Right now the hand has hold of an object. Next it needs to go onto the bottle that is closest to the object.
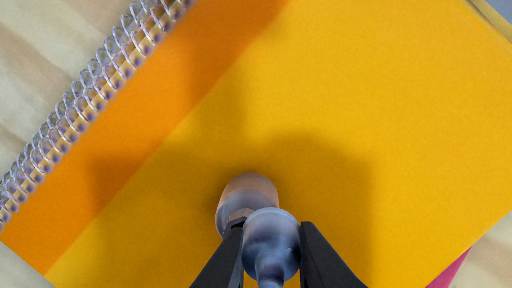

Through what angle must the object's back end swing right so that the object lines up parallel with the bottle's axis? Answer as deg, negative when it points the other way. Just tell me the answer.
-1

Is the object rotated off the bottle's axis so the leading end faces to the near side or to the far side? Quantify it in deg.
near side, 12°

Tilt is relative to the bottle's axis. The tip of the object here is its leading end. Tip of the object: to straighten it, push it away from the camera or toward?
Away

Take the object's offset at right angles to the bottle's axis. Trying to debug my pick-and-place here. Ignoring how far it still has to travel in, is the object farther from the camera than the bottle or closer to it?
Closer

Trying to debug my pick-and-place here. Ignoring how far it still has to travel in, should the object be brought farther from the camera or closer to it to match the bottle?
Farther

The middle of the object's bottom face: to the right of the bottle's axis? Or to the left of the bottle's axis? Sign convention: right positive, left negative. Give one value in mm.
+7.9

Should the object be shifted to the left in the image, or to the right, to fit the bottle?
It should be shifted to the left.
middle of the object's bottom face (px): (272, 232)
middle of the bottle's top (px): (243, 237)
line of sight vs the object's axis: 33°
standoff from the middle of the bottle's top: 3.1 mm
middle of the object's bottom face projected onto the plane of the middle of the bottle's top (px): (272, 228)
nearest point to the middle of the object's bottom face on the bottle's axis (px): (242, 241)
